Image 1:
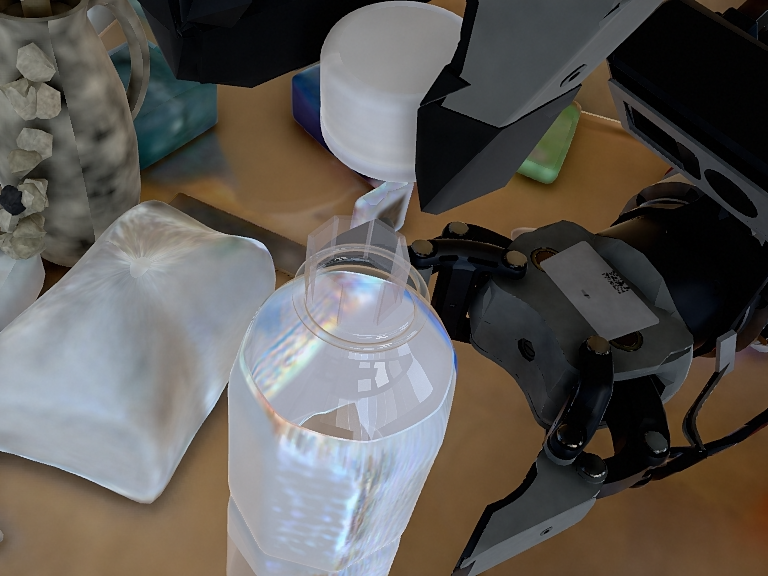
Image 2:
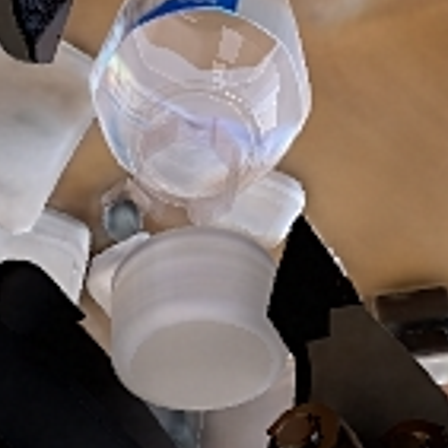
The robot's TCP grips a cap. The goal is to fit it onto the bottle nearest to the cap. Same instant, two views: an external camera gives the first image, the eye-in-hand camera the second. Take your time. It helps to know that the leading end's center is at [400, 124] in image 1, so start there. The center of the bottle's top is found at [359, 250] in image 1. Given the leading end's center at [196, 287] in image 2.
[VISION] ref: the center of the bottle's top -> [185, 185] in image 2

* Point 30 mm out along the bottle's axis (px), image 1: [377, 145]
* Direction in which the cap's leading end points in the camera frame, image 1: [-0.04, 0.56, 0.83]
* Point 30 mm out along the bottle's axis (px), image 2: [175, 268]
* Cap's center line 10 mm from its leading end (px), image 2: [199, 331]
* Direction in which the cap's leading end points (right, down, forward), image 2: [-0.05, -0.71, 0.70]
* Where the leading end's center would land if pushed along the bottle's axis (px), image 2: [204, 177]
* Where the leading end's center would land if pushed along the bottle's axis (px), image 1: [373, 262]
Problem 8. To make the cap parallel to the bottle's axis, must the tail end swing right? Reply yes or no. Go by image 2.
No
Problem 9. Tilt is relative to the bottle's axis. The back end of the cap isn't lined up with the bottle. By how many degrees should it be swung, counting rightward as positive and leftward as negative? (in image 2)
-6°
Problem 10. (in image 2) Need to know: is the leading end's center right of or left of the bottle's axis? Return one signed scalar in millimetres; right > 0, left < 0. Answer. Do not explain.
+4
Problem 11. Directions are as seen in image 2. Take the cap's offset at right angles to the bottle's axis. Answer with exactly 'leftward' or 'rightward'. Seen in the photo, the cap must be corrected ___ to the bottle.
leftward
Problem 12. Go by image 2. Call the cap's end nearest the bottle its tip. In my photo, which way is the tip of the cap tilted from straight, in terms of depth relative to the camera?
Toward the camera
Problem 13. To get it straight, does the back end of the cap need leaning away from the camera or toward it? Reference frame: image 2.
Toward the camera
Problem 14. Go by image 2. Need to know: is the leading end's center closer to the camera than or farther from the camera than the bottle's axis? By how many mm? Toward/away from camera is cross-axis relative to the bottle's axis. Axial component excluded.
2 mm closer
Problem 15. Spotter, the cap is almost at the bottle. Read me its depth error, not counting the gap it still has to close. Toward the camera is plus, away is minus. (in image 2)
+2 mm
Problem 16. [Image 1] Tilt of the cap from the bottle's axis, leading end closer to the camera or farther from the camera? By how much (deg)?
8 deg farther
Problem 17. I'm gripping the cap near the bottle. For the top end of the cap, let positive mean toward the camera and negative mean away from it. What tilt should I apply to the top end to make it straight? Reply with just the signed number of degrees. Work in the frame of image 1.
-8
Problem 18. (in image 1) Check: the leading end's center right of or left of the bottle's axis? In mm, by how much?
4 mm right
